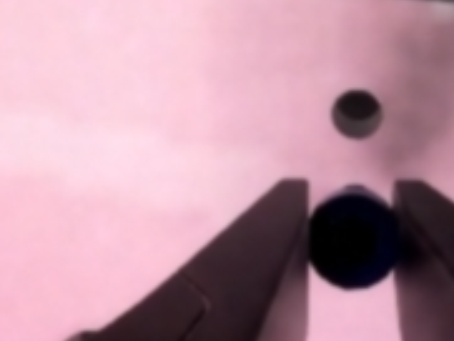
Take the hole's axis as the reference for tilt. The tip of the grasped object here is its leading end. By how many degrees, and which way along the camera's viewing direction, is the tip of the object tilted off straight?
12° away from the camera
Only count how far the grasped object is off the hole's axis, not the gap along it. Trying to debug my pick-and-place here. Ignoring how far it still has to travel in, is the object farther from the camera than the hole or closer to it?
Farther
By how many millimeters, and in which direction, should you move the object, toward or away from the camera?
14.2 mm toward the camera
